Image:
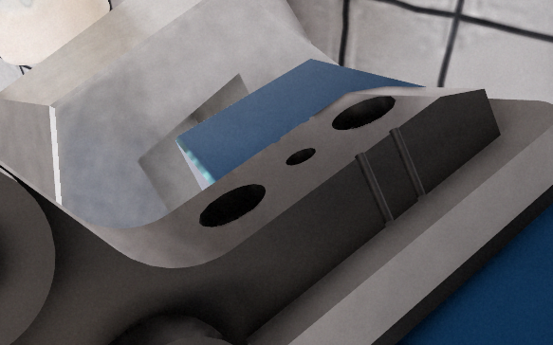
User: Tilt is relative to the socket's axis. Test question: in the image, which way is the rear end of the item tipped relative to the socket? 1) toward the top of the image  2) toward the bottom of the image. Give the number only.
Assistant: 2

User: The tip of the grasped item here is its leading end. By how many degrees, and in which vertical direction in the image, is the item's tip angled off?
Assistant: 12° up

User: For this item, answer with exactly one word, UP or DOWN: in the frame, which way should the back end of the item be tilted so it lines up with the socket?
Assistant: UP

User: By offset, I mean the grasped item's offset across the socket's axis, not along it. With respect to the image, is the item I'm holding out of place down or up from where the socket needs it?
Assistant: up

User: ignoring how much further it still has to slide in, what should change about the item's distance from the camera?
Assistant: make it farther

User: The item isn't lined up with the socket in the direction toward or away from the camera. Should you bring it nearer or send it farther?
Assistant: Farther

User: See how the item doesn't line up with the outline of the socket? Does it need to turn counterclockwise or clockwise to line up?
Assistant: counterclockwise

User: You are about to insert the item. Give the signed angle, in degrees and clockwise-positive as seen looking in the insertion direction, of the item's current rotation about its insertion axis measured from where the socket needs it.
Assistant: +3°

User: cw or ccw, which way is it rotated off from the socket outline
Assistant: cw

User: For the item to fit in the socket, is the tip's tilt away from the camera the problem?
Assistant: Yes

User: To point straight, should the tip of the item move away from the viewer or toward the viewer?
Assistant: toward

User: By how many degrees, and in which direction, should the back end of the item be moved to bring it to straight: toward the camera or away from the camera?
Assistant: 19°, away from the camera
